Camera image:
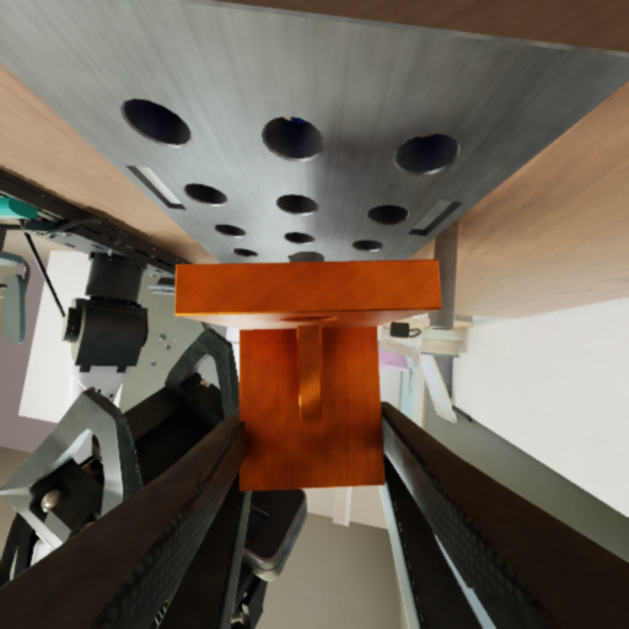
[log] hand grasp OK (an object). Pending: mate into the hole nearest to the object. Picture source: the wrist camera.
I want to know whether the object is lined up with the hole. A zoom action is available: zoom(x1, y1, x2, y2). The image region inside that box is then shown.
zoom(210, 120, 450, 360)
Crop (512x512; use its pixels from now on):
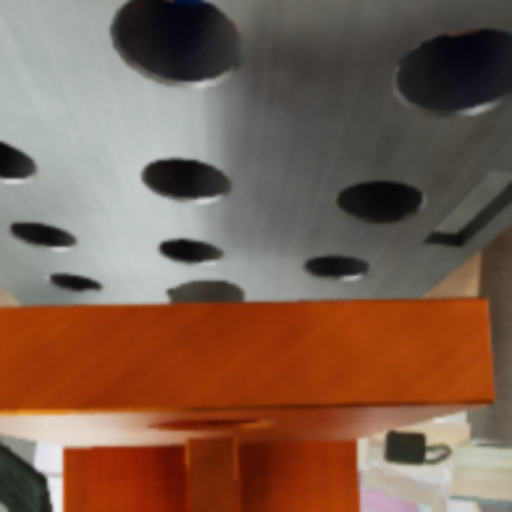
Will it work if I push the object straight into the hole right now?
Not yet. Swing the object's tail end 7.2° left, pivoting on its leading end. Shift the object 4 mm left and 6 mm to the near side. Then slide it straight in.
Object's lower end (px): (207, 290)
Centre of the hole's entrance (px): (186, 182)
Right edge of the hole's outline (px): (229, 188)
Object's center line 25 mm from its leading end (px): (211, 480)
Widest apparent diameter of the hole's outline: 85 px
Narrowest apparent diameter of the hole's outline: 40 px
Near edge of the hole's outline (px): (187, 160)
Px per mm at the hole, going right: 8.1
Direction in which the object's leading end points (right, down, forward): [-0.03, -0.99, 0.10]
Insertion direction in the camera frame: [0.10, -0.99, 0.10]
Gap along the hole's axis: 11 mm
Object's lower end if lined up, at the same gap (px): (177, 271)
